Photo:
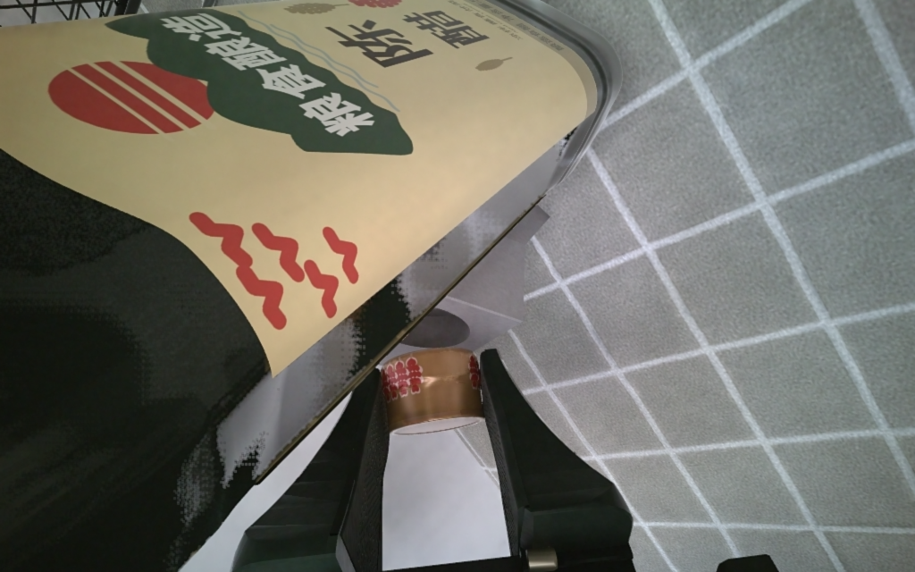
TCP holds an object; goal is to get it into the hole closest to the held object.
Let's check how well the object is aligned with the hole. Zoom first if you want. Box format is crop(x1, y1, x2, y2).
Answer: crop(280, 230, 490, 440)
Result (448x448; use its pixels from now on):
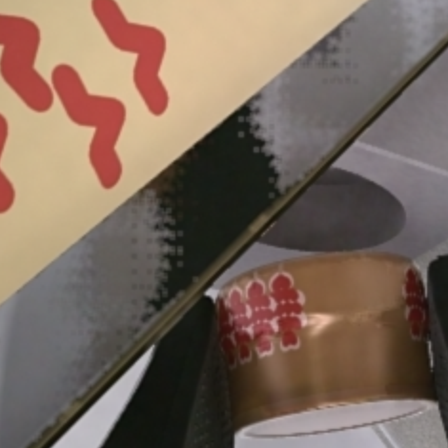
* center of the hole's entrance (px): [299, 209]
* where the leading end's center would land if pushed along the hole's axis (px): [325, 224]
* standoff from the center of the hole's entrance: 10 mm

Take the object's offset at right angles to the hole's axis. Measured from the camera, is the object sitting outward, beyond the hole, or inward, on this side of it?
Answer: Outward

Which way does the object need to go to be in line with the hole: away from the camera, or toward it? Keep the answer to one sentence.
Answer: It needs to go toward the camera.
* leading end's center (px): [318, 280]

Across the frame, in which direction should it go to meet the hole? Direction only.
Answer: left
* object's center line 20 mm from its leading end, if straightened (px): [302, 403]
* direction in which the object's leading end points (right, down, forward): [-0.15, -0.91, 0.39]
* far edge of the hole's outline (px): [294, 250]

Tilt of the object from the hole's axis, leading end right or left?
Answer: left

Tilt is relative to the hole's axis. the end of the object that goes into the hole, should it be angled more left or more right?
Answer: right

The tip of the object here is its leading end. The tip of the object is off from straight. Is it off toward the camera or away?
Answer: toward

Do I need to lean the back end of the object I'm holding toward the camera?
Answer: Yes.
